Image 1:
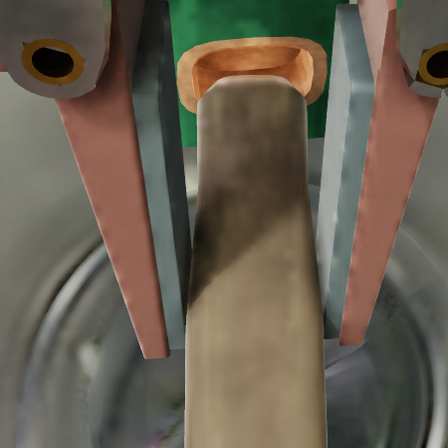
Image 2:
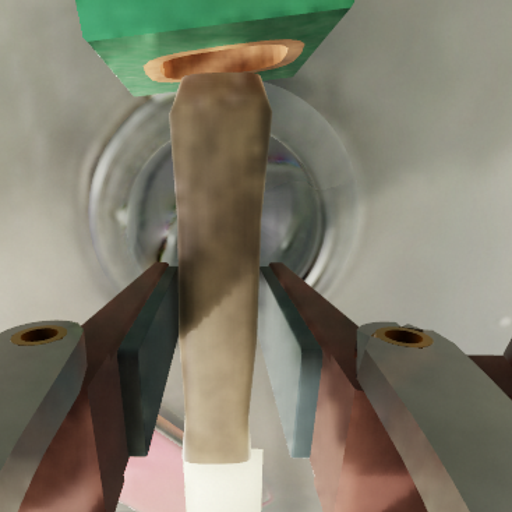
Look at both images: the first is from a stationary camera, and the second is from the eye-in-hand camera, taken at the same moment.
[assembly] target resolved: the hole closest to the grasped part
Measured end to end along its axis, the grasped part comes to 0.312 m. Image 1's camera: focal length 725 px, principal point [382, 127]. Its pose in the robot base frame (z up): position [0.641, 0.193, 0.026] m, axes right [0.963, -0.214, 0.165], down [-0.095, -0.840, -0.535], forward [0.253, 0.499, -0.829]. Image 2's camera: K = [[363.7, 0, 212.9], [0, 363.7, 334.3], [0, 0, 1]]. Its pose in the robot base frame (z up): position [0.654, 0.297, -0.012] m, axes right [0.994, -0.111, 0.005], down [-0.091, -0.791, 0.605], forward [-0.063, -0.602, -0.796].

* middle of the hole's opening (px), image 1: [253, 78]
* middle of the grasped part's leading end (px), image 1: [252, 91]
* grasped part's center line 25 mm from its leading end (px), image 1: [254, 163]
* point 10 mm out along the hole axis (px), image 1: [259, 106]
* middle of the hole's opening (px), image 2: [222, 63]
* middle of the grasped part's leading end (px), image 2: [221, 75]
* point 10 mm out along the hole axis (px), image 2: [226, 114]
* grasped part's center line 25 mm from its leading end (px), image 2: [220, 189]
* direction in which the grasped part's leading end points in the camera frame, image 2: [0.01, -0.94, -0.34]
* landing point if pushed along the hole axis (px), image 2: [220, 67]
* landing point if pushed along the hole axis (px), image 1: [252, 87]
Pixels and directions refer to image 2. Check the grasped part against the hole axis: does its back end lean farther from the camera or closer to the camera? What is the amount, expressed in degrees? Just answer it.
4° closer
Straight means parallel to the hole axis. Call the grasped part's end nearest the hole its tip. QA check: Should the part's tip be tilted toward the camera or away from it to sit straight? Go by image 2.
The tip should be tilted 4° toward the camera.
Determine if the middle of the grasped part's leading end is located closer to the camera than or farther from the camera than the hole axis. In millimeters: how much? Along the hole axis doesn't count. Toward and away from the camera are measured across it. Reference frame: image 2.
3 mm farther
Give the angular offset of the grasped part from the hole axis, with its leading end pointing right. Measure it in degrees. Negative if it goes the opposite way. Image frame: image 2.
6
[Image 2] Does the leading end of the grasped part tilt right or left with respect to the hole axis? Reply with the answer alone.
right
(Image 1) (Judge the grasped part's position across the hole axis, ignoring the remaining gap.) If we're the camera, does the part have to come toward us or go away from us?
toward us
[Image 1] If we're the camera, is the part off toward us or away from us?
away from us
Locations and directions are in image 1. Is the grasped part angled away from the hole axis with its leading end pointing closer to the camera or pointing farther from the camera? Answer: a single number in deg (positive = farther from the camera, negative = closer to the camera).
4
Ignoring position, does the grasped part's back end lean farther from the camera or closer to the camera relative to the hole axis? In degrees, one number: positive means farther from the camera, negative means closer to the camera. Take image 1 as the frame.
-4
